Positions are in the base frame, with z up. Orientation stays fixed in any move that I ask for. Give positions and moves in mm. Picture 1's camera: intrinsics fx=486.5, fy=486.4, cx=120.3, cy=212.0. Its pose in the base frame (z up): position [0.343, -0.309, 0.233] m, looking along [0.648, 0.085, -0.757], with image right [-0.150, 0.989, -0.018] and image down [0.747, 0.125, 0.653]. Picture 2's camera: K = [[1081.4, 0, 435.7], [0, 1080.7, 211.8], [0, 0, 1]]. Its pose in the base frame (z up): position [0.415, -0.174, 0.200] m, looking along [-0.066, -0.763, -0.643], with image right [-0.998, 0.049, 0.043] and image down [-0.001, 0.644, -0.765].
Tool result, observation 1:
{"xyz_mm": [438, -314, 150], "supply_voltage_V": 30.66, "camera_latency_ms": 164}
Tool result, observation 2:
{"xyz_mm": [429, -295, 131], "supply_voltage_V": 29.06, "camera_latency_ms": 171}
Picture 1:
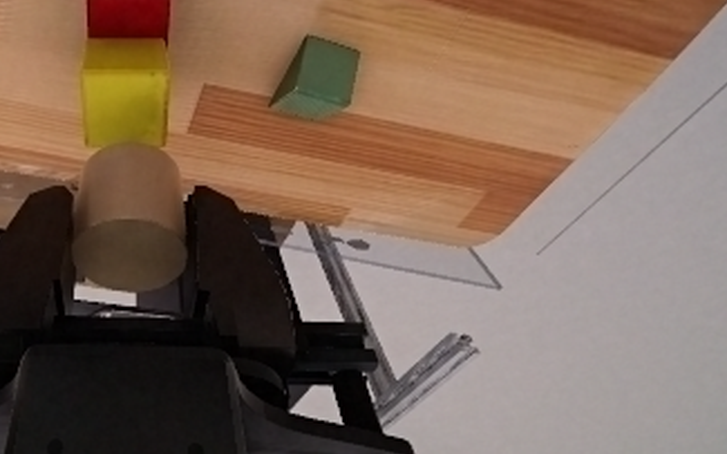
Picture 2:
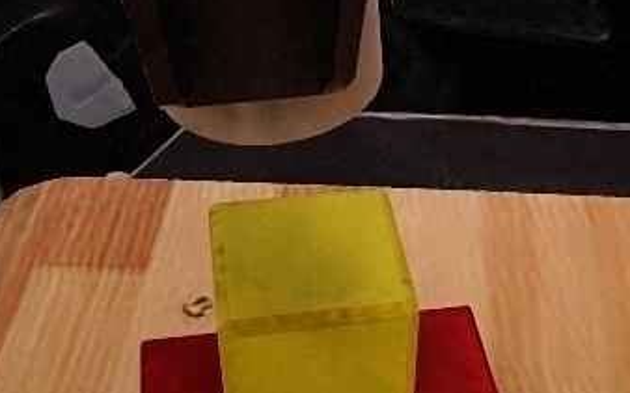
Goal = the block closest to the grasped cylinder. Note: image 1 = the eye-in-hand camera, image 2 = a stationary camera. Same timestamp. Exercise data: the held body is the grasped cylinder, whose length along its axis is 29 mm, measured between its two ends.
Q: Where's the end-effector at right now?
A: [429, -295, 131]
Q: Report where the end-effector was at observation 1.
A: [438, -314, 150]
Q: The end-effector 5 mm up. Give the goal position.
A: [429, -295, 136]
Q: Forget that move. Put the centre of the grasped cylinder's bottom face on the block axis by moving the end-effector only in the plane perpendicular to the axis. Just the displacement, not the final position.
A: [-4, -3, 0]
